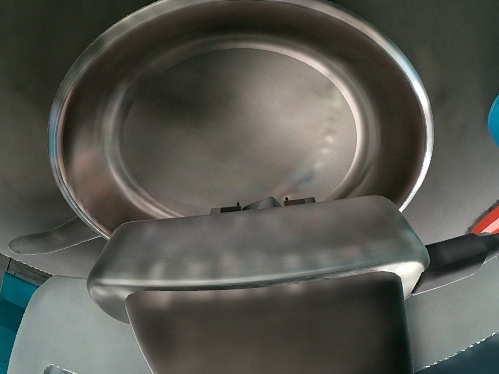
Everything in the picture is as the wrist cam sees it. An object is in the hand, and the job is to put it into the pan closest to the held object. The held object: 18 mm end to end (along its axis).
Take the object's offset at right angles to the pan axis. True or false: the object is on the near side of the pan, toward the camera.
True

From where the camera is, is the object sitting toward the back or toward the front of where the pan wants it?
front

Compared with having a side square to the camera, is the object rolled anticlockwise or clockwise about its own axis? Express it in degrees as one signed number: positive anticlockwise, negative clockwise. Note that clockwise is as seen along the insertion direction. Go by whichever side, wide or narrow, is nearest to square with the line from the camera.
25.5

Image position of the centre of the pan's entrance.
(242,211)

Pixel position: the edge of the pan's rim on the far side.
(250,274)

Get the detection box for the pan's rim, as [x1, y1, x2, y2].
[55, 3, 424, 274]

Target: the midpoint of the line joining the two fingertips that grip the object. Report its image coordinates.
(263,213)

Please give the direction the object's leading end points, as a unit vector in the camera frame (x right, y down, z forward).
[-0.03, -0.78, 0.62]

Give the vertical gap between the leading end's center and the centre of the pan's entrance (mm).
13.6 mm

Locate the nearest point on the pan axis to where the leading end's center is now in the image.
(243,230)

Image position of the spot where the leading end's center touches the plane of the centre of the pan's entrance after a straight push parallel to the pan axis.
(262,187)
